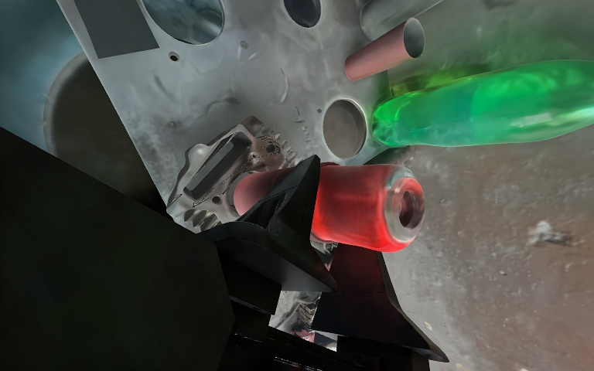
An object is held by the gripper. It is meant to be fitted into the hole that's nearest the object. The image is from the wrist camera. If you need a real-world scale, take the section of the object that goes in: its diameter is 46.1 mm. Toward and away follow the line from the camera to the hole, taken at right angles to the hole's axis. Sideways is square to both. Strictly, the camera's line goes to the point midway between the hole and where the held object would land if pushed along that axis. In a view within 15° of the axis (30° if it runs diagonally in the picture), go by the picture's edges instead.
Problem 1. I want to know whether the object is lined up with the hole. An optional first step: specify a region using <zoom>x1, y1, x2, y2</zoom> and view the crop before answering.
<zoom>190, 80, 440, 330</zoom>
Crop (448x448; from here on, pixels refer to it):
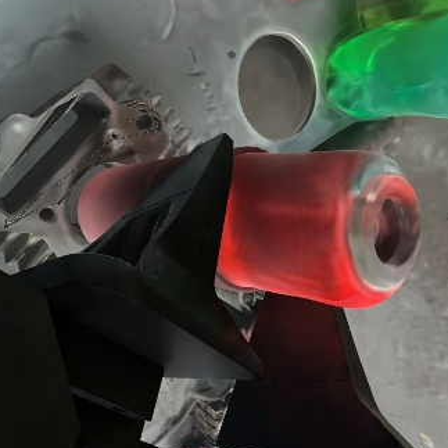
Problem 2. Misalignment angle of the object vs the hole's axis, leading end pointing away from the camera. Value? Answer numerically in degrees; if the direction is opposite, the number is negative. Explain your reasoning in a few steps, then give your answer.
Leading end at (120, 210)
50 mm back along its center line: (173, 213)
If it were straight, that would be at (161, 230)
The difference has a component of 3.9 px away from the camera
At about 2.1 px/mm, that's 3.9 / 2.1 = 1.9 mm
Its rear end leans asin(1.9 / 50) = 2° that way, so its leading end points toward the camera
=> -2
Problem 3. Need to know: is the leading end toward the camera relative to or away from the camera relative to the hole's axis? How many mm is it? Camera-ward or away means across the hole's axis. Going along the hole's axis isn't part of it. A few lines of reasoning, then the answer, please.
Leading end at (120, 210), hole at (114, 207)
Gap along the axis ≈ 9.3 mm
Pushed straight in, it lands at (115, 207)
Its miss has a component of 0.9 px away from the camera
Scale that way ≈ 1.73 px/mm
Offset = 0.9 / 1.73 = 0.5 mm
=> away, 0.5 mm
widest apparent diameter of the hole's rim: 88 px
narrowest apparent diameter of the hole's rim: 82 px
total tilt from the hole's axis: 10°
